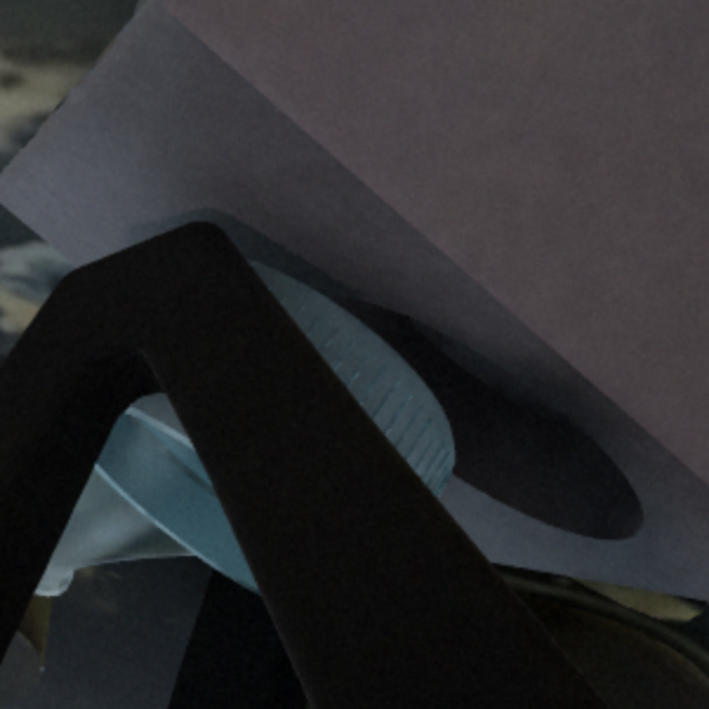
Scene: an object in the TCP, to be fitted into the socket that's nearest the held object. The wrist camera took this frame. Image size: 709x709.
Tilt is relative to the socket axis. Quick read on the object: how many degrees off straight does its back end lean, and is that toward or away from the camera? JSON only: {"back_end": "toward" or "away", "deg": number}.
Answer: {"back_end": "toward", "deg": 5.5}

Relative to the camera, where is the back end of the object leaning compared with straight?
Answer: Toward the camera

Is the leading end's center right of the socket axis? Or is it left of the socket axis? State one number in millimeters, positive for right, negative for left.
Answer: -13.6

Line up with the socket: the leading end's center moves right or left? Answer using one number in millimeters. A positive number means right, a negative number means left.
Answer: 13.6

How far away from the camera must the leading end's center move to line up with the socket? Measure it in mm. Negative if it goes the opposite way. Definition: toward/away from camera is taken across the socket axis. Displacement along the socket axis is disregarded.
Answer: 0.9

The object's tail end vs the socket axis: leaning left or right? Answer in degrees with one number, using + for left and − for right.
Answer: -0.6
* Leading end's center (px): [308, 363]
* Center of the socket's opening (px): [463, 420]
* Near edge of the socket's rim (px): [511, 373]
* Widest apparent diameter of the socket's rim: 402 px
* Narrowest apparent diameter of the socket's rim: 116 px
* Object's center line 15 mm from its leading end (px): [210, 501]
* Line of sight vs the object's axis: 69.1°
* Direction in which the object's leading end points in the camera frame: [0.58, -0.73, 0.37]
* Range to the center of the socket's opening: 12.4 cm
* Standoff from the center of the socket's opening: 4.1 mm
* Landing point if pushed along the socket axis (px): [335, 327]
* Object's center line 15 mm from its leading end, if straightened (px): [207, 503]
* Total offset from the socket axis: 13.7 mm
